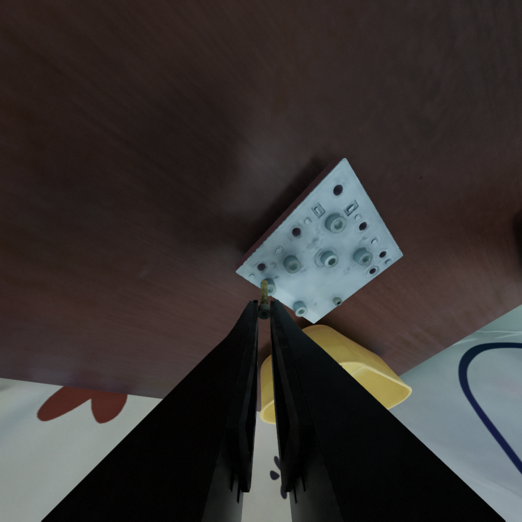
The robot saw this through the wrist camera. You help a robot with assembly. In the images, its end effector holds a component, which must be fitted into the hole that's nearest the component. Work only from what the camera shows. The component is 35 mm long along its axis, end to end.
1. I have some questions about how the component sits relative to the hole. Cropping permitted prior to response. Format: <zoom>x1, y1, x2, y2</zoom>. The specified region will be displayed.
<zoom>220, 250, 320, 350</zoom>
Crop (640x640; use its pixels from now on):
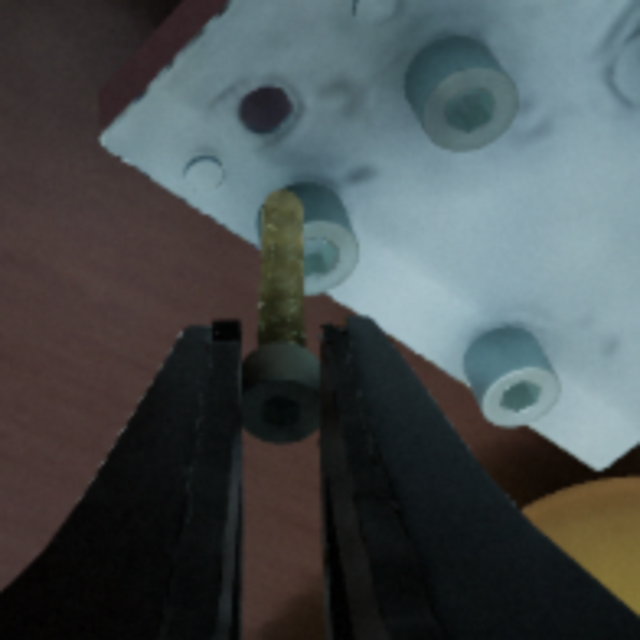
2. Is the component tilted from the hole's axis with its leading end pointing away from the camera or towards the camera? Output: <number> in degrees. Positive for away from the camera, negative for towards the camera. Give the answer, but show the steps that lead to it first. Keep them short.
If it were straight, the component would be seen about 38° from end-on
It's seen about 33° from end-on
Its rear end leans 38 - 33 = 5° towards the camera, so its leading end points away from the camera
Answer: 5
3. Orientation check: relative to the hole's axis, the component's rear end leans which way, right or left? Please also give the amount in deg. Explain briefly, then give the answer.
Leading end at (282, 201)
30 mm back along its center line: (281, 373)
If it were straight, that would be at (335, 383)
The difference has a component of 48.8 px left
At about 10.32 px/mm, that's 48.8 / 10.32 = 4.7 mm
Its rear end leans asin(4.7 / 30) = 9° that way, so its leading end points right
Answer: 9° left
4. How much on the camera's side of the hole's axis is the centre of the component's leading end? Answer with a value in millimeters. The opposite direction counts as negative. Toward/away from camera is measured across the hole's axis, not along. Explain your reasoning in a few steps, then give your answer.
Leading end at (282, 201), hole at (265, 109)
Gap along the axis ≈ 10.4 mm
Pushed straight in, it lands at (269, 154)
Its miss has a component of 44.2 px away from the camera
Scale that way ≈ 6.38 px/mm
Offset = 44.2 / 6.38 = 6.9 mm
Answer: -6.9
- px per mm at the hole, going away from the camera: 6.6
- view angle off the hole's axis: 33°
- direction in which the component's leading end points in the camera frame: [0.02, -0.44, 0.90]
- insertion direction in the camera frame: [-0.15, -0.48, 0.86]
